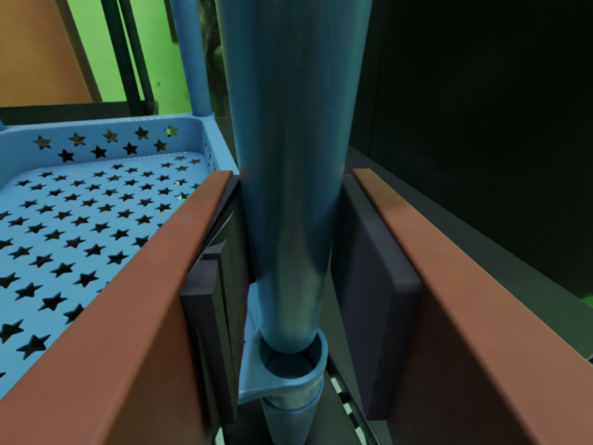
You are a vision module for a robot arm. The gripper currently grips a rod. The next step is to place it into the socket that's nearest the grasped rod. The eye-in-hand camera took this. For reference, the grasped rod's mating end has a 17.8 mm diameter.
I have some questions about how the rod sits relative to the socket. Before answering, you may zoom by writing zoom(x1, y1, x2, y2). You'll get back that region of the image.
zoom(150, 140, 420, 410)
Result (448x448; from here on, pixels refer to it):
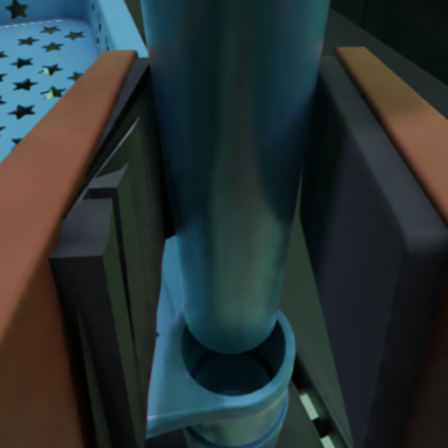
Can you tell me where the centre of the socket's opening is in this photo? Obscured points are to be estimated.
[233, 341]
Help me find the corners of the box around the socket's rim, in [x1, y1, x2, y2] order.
[181, 297, 285, 394]
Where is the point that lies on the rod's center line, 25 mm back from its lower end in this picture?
[232, 228]
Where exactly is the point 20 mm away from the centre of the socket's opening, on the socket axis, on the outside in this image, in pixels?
[234, 273]
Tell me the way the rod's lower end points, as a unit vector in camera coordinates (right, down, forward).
[-0.02, 0.76, 0.65]
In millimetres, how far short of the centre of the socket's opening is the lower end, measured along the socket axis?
2.7 mm
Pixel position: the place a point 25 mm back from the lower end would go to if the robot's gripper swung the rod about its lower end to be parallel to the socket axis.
[232, 219]
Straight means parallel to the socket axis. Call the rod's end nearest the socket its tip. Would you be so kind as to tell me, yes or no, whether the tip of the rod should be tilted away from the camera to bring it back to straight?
No
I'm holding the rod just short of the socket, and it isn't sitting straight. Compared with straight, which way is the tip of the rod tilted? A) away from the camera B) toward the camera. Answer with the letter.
A
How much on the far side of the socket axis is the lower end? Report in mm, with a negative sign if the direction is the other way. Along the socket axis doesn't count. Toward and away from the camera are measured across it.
+4.7
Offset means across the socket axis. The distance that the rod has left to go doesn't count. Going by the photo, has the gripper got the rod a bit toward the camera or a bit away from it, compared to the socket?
A bit away from the camera, 4.7 mm.
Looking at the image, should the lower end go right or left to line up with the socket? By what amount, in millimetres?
0.5 mm right
